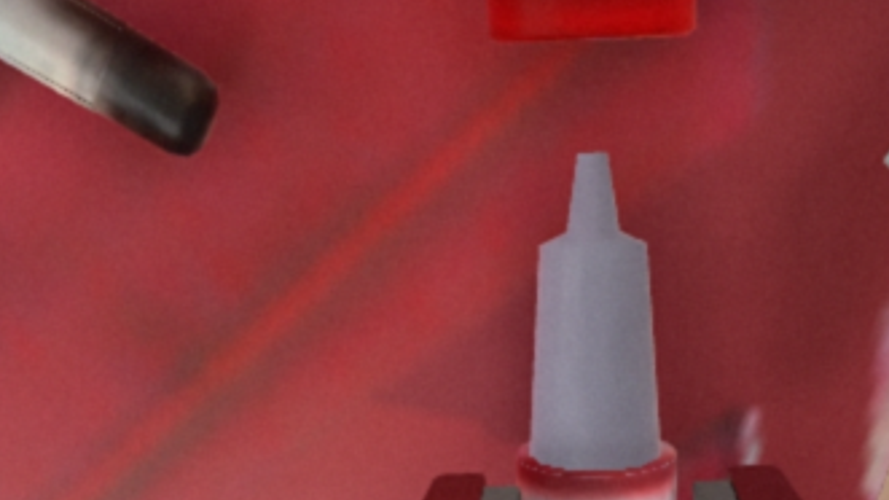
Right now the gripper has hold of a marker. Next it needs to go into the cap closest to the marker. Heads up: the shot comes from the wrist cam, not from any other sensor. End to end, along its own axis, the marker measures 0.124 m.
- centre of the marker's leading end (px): (592, 153)
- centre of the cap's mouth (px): (591, 39)
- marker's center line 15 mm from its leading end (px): (592, 345)
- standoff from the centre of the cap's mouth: 7.8 mm
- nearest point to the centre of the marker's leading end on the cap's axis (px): (593, 149)
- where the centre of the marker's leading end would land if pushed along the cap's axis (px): (590, 40)

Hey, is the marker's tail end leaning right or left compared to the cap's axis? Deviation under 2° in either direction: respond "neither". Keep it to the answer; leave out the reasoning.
neither

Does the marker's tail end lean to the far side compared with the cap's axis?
no

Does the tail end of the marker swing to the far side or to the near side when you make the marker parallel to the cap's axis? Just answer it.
far side
